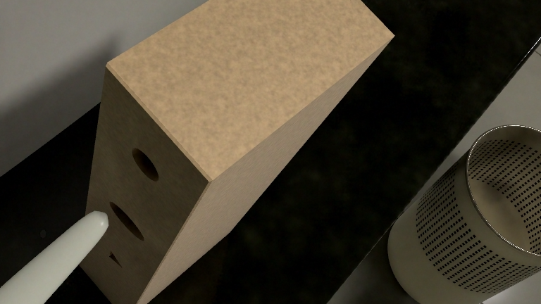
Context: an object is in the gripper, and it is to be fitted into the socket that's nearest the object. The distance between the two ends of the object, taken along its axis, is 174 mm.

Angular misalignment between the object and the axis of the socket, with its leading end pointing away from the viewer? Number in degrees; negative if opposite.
-27

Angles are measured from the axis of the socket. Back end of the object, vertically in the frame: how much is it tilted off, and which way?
7°, down

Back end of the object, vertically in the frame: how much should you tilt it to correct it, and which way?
7°, up

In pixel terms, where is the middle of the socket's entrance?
(126, 221)

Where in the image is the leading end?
(105, 213)

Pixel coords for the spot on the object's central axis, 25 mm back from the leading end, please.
(38, 280)

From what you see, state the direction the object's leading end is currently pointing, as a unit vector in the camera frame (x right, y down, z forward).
[0.71, -0.70, 0.01]

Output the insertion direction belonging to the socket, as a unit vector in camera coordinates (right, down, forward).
[0.68, -0.56, 0.47]

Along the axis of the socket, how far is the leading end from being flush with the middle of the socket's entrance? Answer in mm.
2.8 mm

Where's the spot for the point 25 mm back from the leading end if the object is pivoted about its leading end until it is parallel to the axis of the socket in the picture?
(25, 274)

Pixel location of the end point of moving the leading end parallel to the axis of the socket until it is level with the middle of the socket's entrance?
(114, 207)
